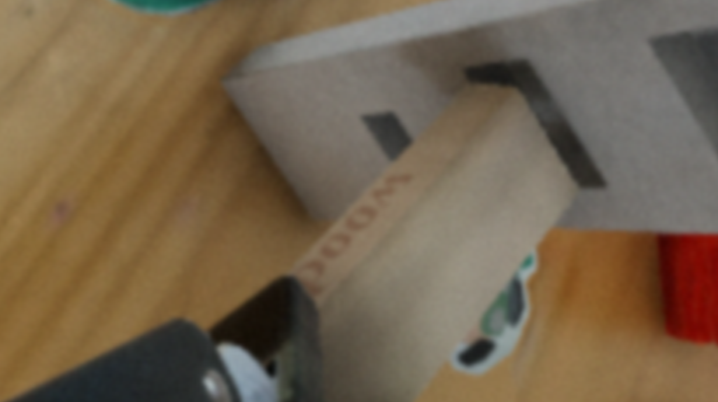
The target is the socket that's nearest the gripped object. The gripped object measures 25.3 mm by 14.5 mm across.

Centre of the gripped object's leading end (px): (524, 135)

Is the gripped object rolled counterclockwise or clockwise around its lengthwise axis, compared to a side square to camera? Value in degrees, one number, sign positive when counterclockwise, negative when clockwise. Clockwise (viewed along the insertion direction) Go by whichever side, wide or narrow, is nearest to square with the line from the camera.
-34
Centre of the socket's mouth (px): (532, 126)
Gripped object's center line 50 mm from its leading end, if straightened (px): (358, 339)
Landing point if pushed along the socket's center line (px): (532, 125)
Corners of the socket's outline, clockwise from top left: (460, 68), (527, 57), (609, 187), (537, 188)
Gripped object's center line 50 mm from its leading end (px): (345, 341)

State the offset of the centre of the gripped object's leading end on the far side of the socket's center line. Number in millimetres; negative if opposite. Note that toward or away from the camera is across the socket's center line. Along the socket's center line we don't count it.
0.0

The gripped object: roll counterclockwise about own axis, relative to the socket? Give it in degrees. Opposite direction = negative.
-6

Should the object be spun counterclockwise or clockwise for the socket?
Counterclockwise

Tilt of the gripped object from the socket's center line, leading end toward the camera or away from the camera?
Toward

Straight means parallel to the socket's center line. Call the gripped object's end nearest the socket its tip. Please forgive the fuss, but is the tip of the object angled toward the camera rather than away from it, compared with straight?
Yes
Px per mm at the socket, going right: 5.3
